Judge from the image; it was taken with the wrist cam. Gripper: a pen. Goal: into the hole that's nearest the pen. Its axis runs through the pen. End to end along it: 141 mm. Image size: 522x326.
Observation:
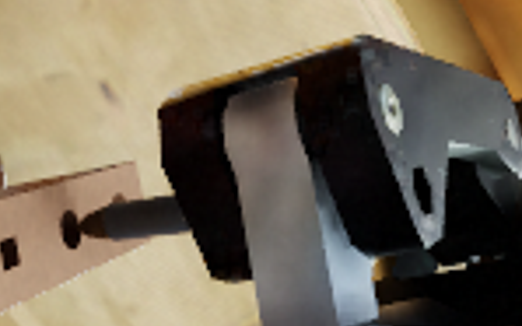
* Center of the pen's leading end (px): (81,226)
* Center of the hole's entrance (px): (71,229)
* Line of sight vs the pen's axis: 45 degrees
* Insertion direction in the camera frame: [-0.93, 0.22, 0.29]
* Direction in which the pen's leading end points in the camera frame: [-0.83, 0.21, 0.52]
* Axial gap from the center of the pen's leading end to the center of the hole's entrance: 1 mm
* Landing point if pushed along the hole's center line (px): (77,227)

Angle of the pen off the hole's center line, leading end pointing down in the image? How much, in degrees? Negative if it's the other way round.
-2

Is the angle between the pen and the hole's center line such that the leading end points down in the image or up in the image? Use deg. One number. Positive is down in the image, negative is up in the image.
-2

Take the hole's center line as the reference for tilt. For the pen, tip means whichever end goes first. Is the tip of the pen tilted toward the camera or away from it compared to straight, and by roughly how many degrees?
Away from the camera, 14°

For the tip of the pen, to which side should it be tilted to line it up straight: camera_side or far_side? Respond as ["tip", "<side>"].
["tip", "camera_side"]

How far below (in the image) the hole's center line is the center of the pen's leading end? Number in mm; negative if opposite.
0

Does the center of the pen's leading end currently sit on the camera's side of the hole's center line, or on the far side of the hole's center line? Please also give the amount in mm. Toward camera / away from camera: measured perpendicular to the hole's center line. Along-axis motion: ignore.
Far side, 3 mm

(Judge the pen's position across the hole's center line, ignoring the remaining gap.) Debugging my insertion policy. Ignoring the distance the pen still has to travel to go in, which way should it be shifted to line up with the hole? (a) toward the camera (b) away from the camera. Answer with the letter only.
a
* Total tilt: 14 degrees
